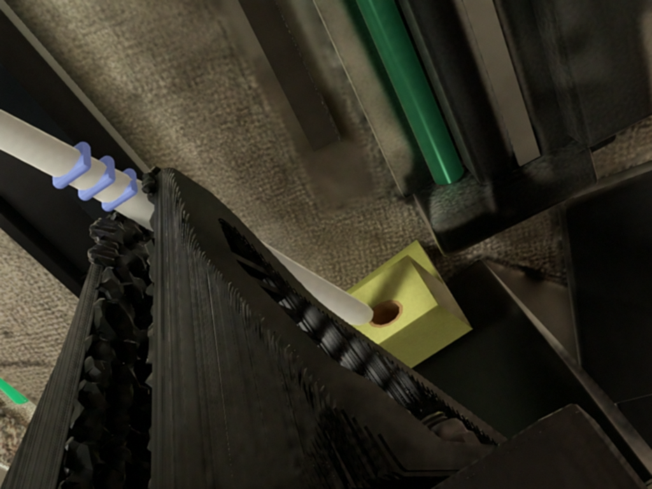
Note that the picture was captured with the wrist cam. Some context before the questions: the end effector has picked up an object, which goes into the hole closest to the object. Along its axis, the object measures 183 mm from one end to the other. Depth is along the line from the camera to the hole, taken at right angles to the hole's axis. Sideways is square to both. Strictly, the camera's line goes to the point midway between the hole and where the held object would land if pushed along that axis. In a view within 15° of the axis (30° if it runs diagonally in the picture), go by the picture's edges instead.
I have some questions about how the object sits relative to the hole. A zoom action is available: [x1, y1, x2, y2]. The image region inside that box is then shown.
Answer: [320, 250, 430, 360]
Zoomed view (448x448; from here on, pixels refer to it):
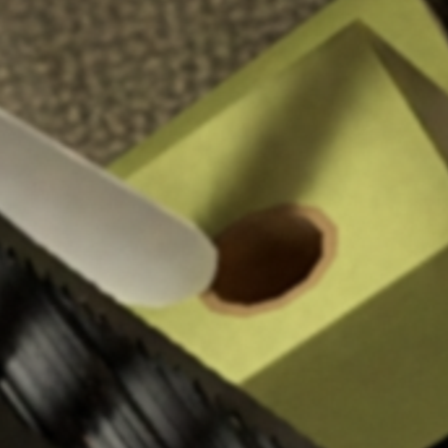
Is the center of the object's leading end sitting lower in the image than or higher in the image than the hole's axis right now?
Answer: lower
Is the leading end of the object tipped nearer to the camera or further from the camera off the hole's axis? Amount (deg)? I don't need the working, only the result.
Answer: nearer, 1°
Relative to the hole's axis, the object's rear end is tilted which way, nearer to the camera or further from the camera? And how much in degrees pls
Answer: further, 1°
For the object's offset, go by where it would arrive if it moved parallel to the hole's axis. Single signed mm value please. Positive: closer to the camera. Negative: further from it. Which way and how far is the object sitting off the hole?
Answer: -4
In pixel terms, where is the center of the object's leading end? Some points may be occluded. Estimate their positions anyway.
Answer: [191, 282]
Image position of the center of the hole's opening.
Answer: [264, 260]
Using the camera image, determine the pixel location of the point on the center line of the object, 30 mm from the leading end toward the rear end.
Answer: [17, 193]
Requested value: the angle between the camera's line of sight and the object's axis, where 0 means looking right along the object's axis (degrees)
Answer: 28°
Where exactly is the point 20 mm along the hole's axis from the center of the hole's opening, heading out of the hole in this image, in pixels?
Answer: [164, 206]
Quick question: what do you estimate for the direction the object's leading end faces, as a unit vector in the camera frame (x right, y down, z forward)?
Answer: [0.48, 0.33, 0.81]
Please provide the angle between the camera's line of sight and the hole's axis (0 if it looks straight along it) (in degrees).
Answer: 25°
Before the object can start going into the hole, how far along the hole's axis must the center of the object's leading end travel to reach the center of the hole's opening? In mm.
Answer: 3 mm
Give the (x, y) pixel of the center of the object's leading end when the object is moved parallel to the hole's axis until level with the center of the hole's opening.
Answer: [204, 288]
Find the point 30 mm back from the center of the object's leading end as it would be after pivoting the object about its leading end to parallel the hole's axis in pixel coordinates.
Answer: [21, 201]
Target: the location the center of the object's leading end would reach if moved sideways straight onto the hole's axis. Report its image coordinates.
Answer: [252, 253]
